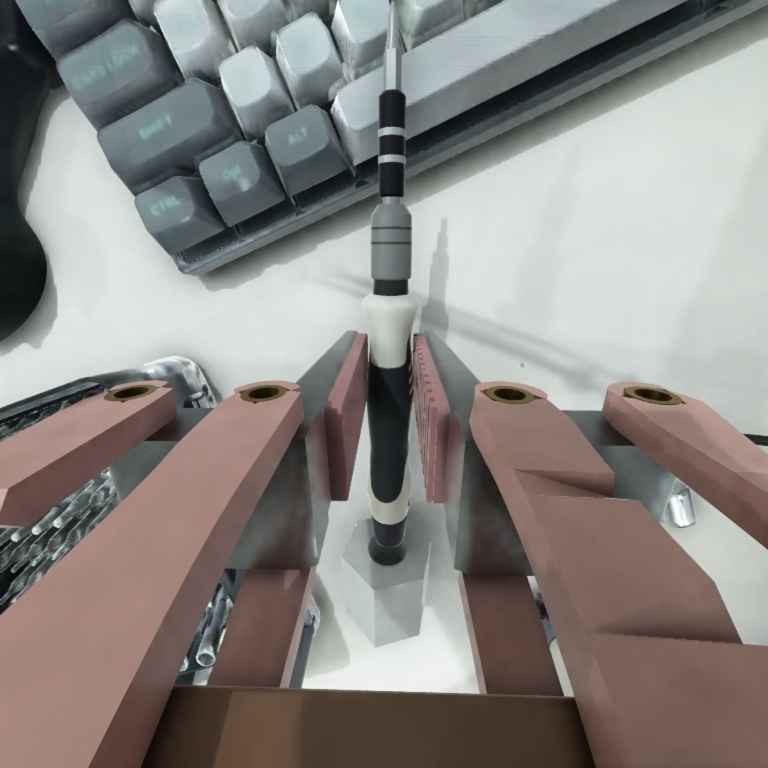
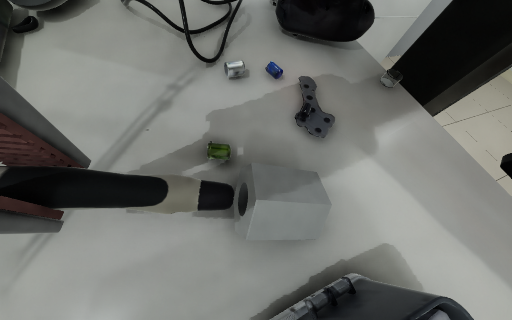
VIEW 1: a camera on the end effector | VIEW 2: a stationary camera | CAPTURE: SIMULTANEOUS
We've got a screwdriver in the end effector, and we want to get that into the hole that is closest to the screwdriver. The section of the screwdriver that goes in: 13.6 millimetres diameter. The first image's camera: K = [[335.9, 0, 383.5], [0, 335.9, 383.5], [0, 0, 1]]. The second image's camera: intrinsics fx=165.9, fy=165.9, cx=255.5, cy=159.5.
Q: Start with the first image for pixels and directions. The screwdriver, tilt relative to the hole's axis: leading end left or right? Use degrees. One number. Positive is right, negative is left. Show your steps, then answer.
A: Leading end at x=389, y=540
50 mm back along its center line: x=389, y=429
If it were straight, that would be at x=389, y=434
The difference has a component of 0.0 px right
At about 3.02 px/mm, that's 0.0 / 3.02 = 0.0 mm
Its tail end leans asin(0.0 / 50) = 0° that way
So: 0

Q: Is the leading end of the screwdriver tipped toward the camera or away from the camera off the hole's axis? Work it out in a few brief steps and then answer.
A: Leading end at x=389, y=540
50 mm back along its center line: x=389, y=429
If it were straight, that would be at x=389, y=434
The difference has a component of 5.5 px away from the camera
At about 1.72 px/mm, that's 5.5 / 1.72 = 3.2 mm
Its tail end leans asin(3.2 / 50) = 4° that way, so its leading end points toward the camera
So: Toward
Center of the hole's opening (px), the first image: x=387, y=547
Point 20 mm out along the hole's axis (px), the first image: x=387, y=510
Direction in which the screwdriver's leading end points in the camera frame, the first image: [0.00, 0.92, 0.38]
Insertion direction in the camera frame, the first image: [0.00, 0.90, 0.44]
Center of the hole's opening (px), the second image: x=242, y=199
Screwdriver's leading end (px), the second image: x=233, y=196
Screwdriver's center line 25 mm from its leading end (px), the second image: x=174, y=193
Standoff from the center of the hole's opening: 4.8 mm
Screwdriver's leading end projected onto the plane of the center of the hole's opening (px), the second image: x=242, y=197
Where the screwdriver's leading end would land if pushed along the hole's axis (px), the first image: x=389, y=548
